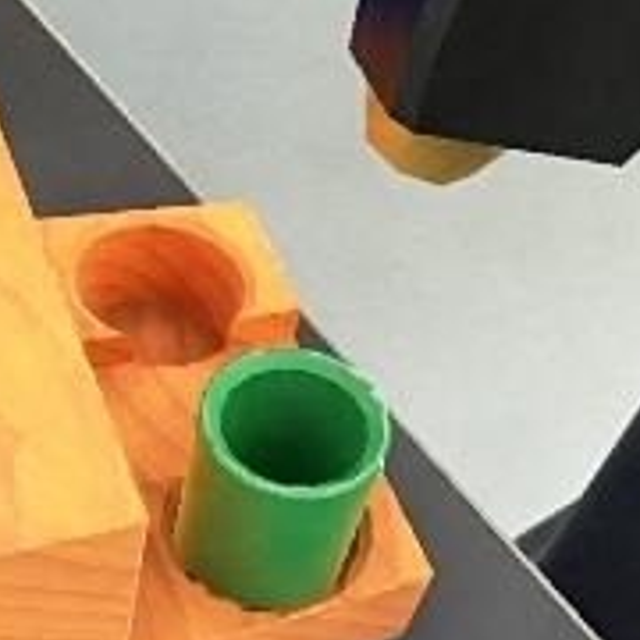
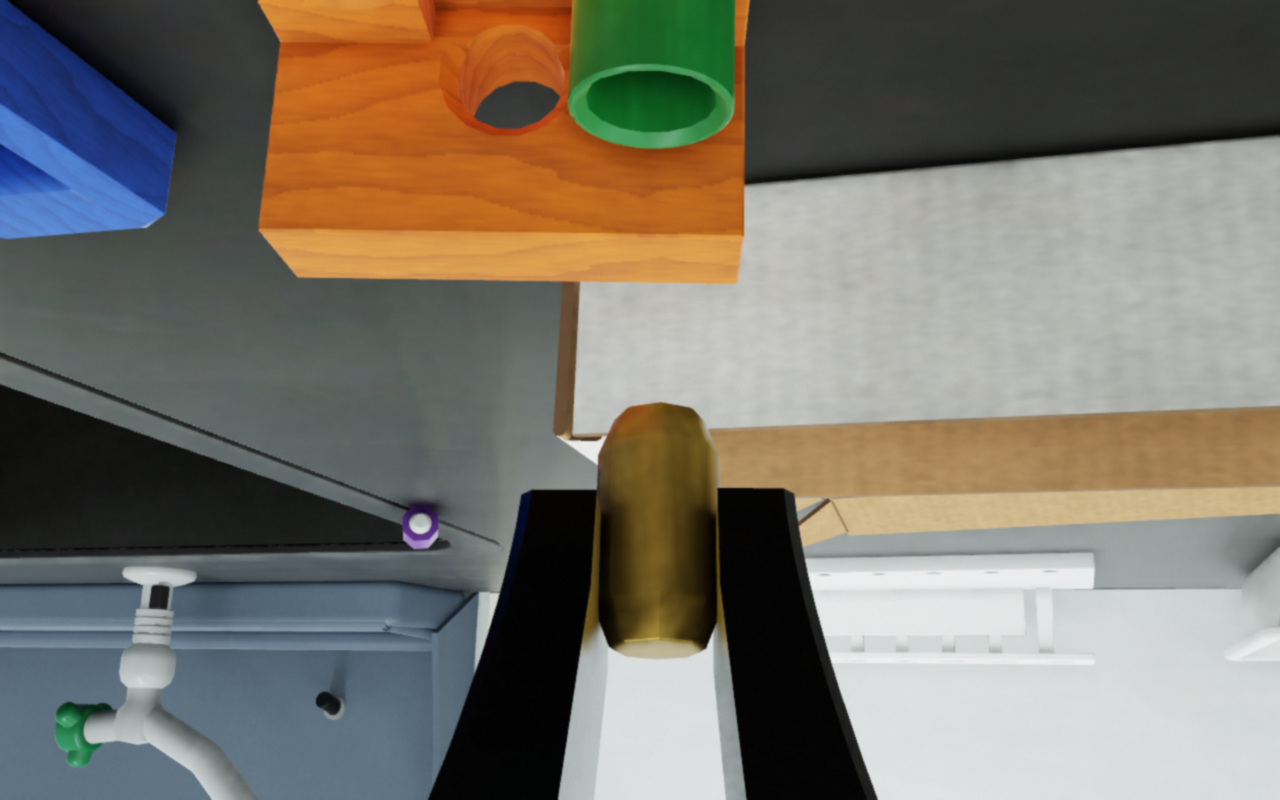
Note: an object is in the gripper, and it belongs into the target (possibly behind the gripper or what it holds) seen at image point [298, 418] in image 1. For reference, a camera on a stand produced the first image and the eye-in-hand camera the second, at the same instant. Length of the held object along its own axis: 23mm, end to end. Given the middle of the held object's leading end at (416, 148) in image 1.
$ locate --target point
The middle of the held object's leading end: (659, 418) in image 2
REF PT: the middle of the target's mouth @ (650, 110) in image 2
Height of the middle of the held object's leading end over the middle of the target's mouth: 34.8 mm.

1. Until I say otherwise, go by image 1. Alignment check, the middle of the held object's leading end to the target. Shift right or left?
Left
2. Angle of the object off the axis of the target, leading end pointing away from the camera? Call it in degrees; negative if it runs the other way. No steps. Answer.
-4
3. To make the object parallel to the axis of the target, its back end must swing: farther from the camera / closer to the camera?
Closer
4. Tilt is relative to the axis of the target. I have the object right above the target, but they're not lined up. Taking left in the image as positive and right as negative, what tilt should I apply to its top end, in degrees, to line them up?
7°
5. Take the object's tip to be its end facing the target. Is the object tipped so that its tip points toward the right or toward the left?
Its tip points toward the left.
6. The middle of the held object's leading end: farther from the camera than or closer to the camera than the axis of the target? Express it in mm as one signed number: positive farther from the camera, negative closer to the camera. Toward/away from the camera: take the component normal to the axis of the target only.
-0.3
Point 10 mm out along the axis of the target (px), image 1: (318, 350)
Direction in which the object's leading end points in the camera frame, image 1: [-0.48, 0.63, 0.62]
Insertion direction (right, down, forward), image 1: [-0.35, 0.62, 0.70]
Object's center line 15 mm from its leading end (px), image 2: (658, 565)
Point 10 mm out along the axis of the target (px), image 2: (648, 196)
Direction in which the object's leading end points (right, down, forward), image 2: [0.01, -0.91, 0.40]
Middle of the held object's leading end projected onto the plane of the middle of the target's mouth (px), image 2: (666, 101)
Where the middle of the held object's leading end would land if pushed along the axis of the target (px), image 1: (324, 427)
